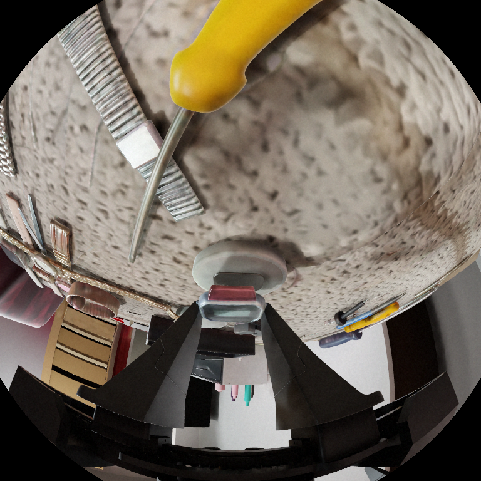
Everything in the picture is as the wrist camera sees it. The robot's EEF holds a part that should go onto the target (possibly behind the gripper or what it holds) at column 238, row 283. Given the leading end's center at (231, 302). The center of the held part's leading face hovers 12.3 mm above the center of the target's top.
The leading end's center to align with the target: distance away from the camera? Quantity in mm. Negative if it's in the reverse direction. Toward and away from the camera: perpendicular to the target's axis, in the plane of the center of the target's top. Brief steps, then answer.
Leading end at (231, 302), target at (238, 283)
Gap along the axis ≈ 12.3 mm
Pushed straight on, it lands at (232, 282)
Its miss has a component of 0.6 px nearer to the camera
Scale that way ≈ 0.76 px/mm
Offset = 0.6 / 0.76 = 0.8 mm
=> 0.8
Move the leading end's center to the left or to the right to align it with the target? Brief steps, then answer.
Leading end at (231, 302), target at (238, 283)
Gap along the axis ≈ 12.3 mm
Pushed straight on, it lands at (232, 282)
Its miss has a component of 6.0 px to the left
Scale that way ≈ 1.69 px/mm
Offset = 6.0 / 1.69 = 3.6 mm
=> right
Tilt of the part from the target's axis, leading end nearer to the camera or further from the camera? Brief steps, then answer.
If it were straight, the part would be seen about 69° from end-on
It's seen about 65° from end-on
Its back end leans 69 - 65 = 4° nearer to the camera, so its leading end points further from the camera
=> further
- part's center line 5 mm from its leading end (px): (231, 310)
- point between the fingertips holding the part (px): (235, 305)
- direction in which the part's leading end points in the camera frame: [0.00, -0.72, 0.69]
